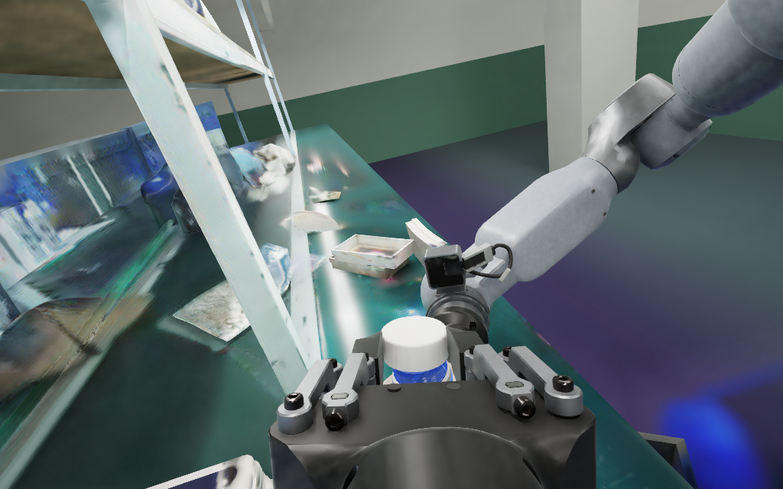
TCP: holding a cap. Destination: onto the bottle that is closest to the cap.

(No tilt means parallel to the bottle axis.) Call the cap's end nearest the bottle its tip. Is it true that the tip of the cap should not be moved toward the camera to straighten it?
Yes

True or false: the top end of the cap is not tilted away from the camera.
False

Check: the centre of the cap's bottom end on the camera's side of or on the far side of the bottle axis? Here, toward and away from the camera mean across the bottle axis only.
Camera's side

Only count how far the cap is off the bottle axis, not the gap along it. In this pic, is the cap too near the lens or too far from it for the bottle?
Too near
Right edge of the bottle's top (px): (443, 350)
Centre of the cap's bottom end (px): (415, 354)
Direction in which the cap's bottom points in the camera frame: [0.07, 0.97, 0.24]
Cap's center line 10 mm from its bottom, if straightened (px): (412, 339)
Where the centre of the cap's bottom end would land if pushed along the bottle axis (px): (417, 362)
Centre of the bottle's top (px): (417, 355)

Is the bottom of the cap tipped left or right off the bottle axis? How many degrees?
8° left

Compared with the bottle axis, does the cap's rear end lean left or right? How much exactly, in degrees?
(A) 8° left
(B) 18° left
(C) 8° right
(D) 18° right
C
